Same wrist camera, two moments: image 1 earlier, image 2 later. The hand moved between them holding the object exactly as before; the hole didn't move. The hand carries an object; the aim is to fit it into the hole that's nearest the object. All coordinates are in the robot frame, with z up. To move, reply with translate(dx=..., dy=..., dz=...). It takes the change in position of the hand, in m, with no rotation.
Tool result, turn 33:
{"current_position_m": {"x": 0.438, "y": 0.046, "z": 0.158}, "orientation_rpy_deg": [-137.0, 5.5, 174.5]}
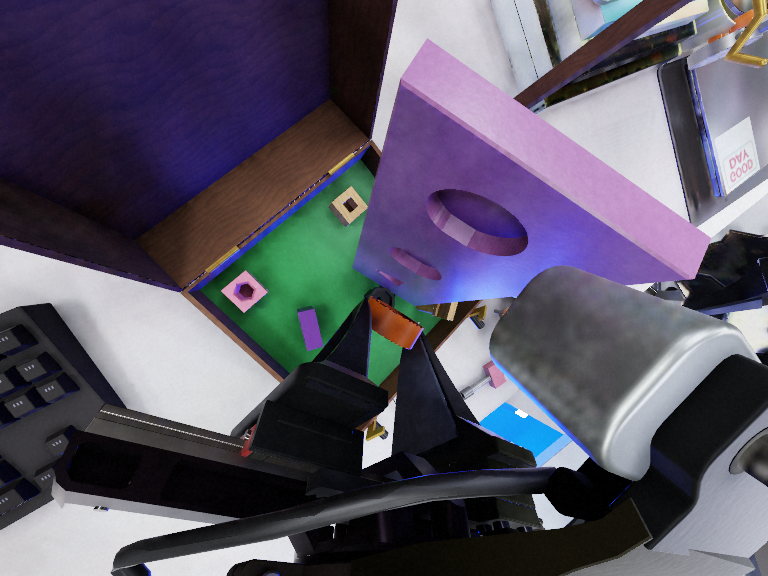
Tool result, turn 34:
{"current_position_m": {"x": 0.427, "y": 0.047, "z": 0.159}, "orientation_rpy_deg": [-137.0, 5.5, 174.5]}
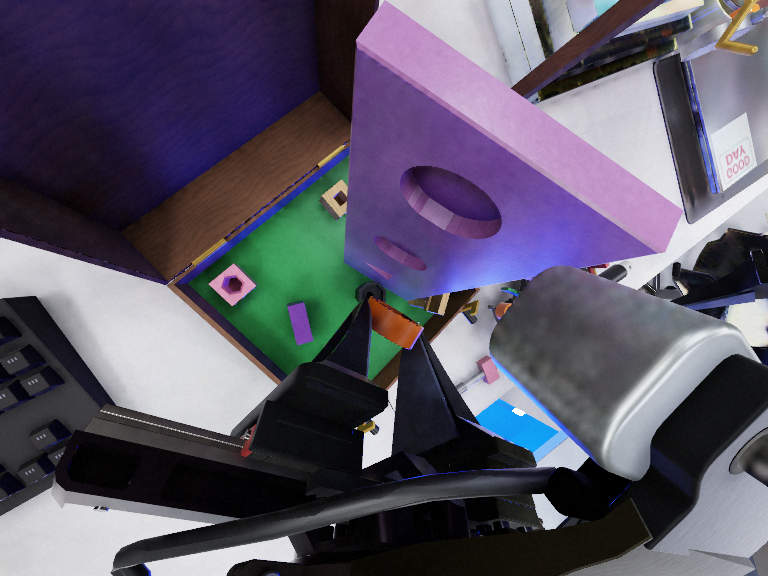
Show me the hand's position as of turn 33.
{"x": 0.438, "y": 0.046, "z": 0.158}
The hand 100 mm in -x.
translate(dx=-0.100, dy=0.000, dz=0.000)
